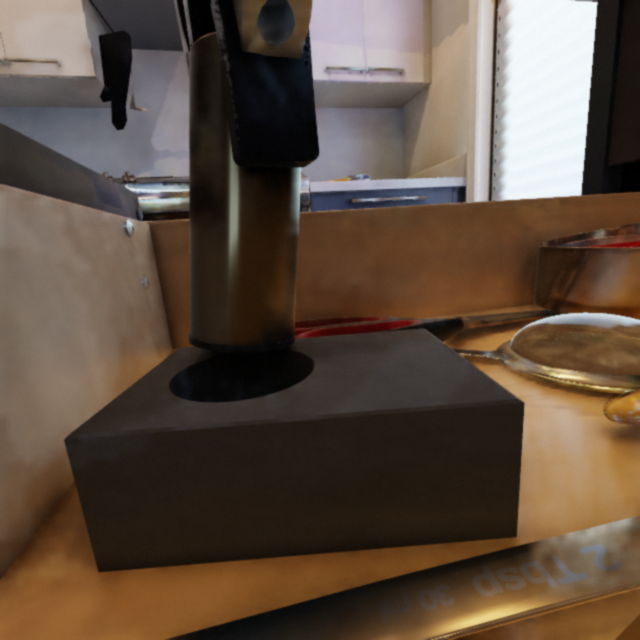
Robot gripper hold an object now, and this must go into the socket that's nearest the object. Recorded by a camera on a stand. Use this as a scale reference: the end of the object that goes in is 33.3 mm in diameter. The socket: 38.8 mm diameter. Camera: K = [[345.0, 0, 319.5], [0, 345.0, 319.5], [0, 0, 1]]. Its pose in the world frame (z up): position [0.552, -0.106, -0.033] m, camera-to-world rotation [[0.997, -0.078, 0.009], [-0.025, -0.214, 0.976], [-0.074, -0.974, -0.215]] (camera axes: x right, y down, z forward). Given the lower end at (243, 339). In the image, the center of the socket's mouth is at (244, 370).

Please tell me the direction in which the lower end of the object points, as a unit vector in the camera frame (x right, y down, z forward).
[-0.05, 0.99, 0.15]
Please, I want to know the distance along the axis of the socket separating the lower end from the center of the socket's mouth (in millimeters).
4.2
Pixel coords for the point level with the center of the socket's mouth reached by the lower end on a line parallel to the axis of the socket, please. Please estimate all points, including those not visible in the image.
(245, 352)
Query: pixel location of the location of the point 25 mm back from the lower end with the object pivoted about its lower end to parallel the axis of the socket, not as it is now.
(233, 261)
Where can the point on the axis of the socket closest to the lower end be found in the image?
(242, 355)
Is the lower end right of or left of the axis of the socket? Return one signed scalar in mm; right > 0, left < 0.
0.8
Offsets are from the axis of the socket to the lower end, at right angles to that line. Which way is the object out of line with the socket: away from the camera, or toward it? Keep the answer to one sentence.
It is out of line away from the camera.
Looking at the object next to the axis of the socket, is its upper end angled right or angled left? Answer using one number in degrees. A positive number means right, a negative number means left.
8
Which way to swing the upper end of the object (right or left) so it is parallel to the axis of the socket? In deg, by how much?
8° left
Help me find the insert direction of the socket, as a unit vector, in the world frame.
[0.00, 0.00, -1.00]
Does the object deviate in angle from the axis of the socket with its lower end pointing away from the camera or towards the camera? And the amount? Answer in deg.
2° towards
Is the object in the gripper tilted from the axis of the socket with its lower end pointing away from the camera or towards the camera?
Towards
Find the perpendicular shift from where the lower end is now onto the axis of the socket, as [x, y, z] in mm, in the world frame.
[3.1, -17.1, 0.0]
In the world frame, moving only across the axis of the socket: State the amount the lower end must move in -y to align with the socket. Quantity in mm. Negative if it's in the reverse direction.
17.1
